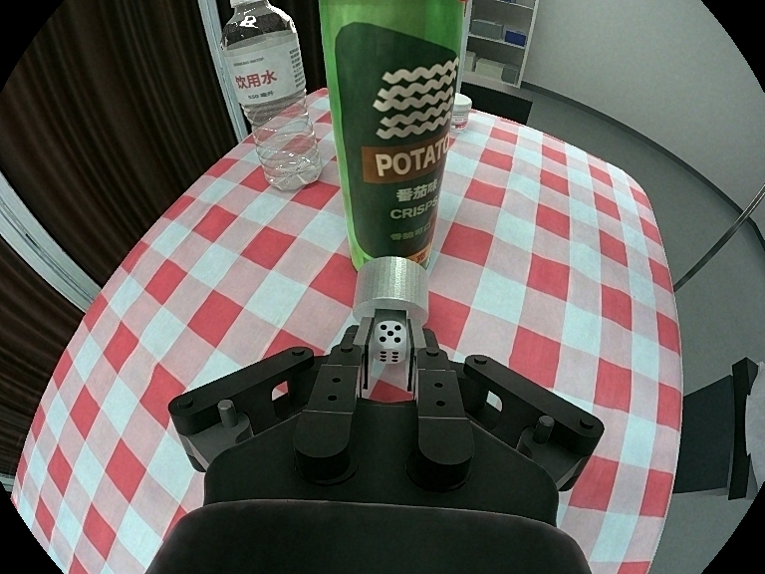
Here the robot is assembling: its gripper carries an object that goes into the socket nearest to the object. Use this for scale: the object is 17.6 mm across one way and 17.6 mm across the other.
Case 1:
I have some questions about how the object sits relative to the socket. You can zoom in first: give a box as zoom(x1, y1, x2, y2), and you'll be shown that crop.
zoom(350, 290, 450, 390)
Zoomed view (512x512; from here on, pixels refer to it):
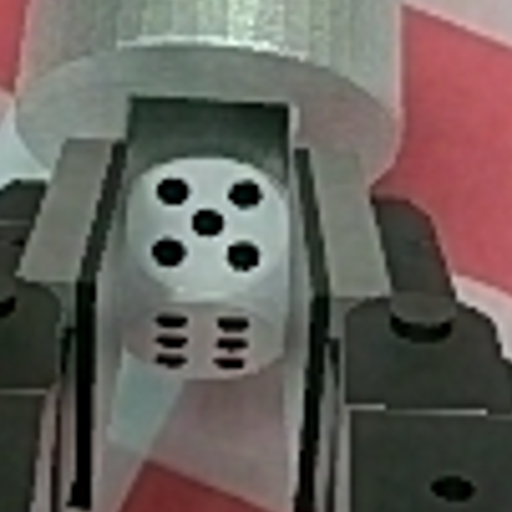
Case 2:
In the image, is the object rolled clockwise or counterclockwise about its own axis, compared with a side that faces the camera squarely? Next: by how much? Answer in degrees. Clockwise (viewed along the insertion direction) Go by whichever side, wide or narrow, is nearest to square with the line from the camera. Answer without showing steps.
0 deg
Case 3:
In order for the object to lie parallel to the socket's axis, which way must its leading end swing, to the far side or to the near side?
Near side
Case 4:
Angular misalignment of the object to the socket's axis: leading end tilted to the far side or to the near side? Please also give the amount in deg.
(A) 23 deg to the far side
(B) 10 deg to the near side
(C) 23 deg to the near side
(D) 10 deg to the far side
D
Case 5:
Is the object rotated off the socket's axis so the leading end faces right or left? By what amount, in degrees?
1 deg left
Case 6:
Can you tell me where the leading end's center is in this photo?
(209, 200)
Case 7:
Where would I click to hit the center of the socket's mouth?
(206, 140)
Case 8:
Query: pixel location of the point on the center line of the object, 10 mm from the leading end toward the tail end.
(204, 278)
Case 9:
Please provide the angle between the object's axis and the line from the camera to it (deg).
56
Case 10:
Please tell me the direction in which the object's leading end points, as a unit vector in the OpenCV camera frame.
[0.06, -0.74, 0.67]
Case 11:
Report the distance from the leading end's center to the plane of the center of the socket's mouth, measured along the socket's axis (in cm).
0.63
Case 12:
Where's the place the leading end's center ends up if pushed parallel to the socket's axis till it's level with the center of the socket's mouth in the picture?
(212, 148)
